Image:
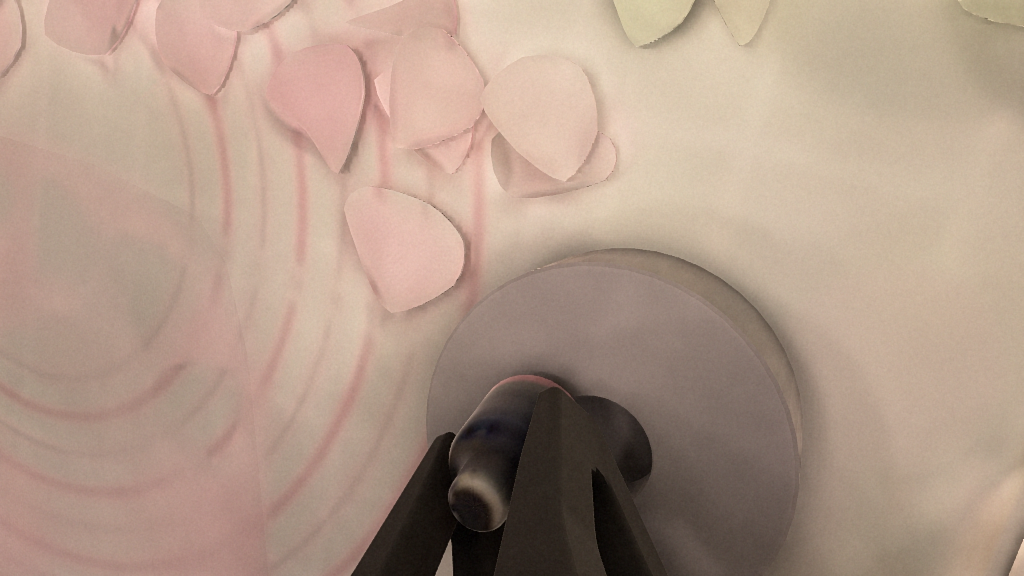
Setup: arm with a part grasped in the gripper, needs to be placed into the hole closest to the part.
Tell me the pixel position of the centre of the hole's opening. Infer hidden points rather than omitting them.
(593, 452)
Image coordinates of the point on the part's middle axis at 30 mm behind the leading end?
(477, 502)
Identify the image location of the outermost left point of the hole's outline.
(537, 444)
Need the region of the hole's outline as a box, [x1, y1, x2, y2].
[538, 395, 651, 509]
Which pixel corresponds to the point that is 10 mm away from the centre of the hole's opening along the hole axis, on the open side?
(577, 473)
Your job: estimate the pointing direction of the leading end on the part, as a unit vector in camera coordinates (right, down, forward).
[0.30, -0.21, 0.93]
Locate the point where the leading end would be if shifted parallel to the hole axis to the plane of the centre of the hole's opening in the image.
(539, 419)
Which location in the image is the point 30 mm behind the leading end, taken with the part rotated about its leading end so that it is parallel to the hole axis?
(461, 489)
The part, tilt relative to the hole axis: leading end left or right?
left
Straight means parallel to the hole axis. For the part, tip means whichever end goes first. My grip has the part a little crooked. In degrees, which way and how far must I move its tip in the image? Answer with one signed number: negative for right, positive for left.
-5°
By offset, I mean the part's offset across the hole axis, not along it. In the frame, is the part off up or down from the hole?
up
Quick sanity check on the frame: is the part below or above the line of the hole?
Above
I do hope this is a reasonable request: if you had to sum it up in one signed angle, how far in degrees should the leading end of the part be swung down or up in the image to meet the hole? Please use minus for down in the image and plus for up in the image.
-3°
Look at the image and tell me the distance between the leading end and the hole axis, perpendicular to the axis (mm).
12 mm
